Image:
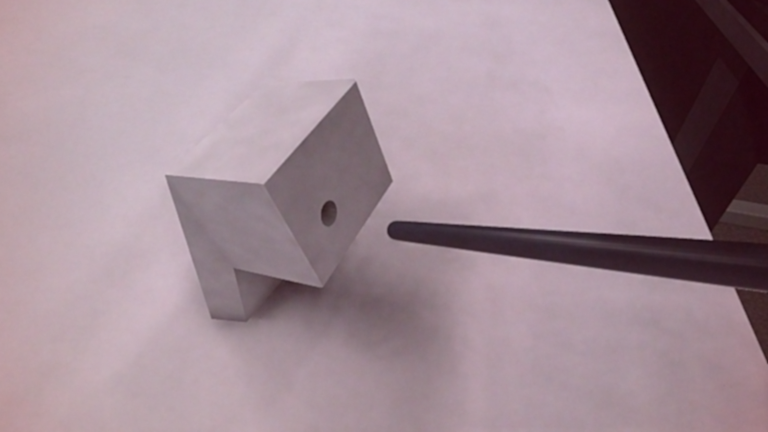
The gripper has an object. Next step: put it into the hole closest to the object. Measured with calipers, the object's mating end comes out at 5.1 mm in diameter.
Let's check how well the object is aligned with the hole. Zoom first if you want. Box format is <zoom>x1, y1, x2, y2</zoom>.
<zoom>300, 110, 510, 320</zoom>
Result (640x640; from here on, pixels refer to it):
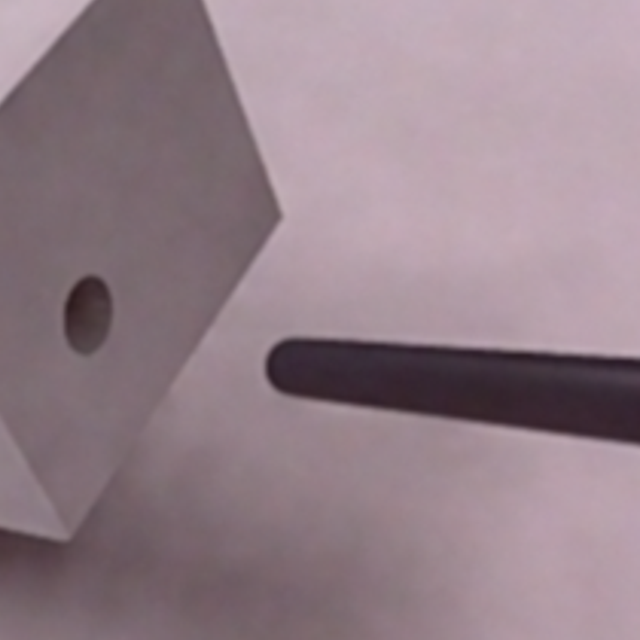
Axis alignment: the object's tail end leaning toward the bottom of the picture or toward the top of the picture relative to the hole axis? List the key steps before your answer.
Leading end at (270, 365)
20 mm back along its center line: (527, 390)
If it were straight, that would be at (530, 400)
The difference has a component of 9.0 px toward the top of the picture
At about 15.24 px/mm, that's 9.0 / 15.24 = 0.6 mm
Its tail end leans asin(0.6 / 20) = 2° that way, so its leading end points toward the bottom of the picture
Answer: up
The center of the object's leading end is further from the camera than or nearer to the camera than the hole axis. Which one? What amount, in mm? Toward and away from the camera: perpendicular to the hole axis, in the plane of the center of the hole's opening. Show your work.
Leading end at (270, 365), hole at (88, 315)
Gap along the axis ≈ 15.8 mm
Pushed straight in, it lands at (97, 341)
Its miss has a component of 11.8 px further from the camera
Scale that way ≈ 7.83 px/mm
Offset = 11.8 / 7.83 = 1.5 mm
Answer: 1.5 mm further
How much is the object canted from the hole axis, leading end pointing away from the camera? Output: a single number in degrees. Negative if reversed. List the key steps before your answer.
If it were straight, the object would be seen about 60° from end-on
It's seen about 58° from end-on
Its tail end leans 60 - 58 = 2° nearer to the camera, so its leading end points further from the camera
Answer: 2
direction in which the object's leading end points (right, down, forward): [-0.84, -0.07, 0.54]
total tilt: 2°
